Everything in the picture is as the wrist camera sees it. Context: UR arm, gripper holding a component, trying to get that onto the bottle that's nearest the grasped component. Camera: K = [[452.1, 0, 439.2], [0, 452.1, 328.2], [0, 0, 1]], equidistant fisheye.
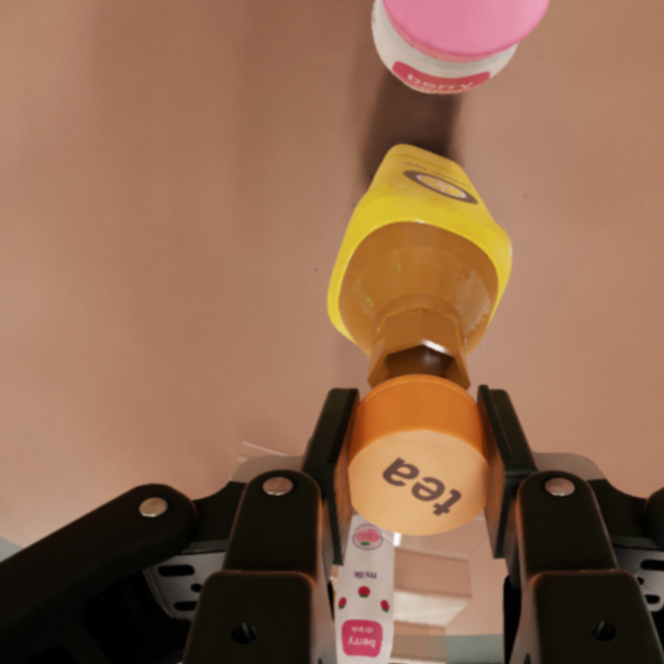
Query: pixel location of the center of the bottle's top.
[419, 383]

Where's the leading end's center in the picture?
[418, 428]

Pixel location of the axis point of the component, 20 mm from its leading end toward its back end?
[419, 486]

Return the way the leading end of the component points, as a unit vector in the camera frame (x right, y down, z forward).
[-0.05, -0.41, 0.91]

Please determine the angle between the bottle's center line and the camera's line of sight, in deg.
37°

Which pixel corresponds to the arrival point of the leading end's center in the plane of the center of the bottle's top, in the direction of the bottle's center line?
[417, 401]

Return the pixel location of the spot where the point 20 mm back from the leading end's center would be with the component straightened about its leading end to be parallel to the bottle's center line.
[419, 492]

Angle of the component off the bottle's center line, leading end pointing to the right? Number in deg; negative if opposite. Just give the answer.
0

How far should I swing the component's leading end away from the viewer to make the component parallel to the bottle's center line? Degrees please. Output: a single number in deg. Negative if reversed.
-5

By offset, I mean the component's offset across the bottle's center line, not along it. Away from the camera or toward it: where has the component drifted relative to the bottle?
Away from it

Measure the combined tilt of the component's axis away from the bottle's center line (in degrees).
5°
